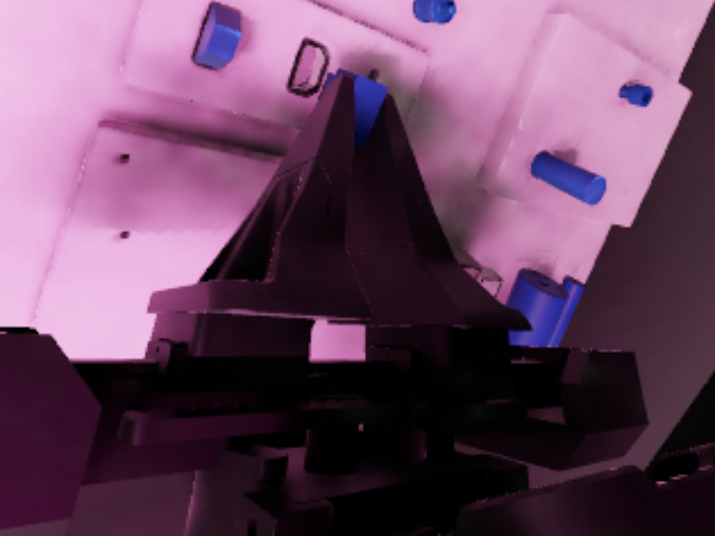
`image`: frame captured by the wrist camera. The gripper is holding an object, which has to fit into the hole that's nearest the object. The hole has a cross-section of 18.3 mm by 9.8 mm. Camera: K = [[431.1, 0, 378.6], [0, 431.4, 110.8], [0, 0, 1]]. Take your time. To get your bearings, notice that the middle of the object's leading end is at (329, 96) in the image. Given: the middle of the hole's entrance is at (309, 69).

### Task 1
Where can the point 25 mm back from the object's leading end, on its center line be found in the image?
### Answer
(359, 111)
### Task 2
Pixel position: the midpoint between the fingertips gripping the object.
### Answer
(356, 88)
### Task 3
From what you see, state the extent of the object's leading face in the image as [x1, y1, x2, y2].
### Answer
[312, 71, 343, 117]
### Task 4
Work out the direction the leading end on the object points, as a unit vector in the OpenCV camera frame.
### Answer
[-0.48, -0.22, 0.85]
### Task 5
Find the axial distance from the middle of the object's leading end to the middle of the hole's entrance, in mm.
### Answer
19 mm
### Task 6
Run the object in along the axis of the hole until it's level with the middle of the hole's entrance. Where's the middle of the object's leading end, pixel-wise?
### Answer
(312, 84)
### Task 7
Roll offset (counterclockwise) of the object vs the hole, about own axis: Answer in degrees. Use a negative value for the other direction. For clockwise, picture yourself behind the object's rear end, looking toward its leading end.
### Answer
-3
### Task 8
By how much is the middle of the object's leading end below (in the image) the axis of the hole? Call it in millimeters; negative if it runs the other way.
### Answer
6
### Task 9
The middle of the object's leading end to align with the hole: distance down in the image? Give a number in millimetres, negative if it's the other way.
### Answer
-6
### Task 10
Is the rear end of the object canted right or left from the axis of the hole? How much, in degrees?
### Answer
right, 2°
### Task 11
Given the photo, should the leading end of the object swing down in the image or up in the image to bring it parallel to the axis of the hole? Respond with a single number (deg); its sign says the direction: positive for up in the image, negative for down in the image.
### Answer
3
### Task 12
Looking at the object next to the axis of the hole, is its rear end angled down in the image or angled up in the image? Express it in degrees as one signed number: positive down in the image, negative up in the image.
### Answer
-3
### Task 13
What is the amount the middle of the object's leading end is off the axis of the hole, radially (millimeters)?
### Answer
6 mm
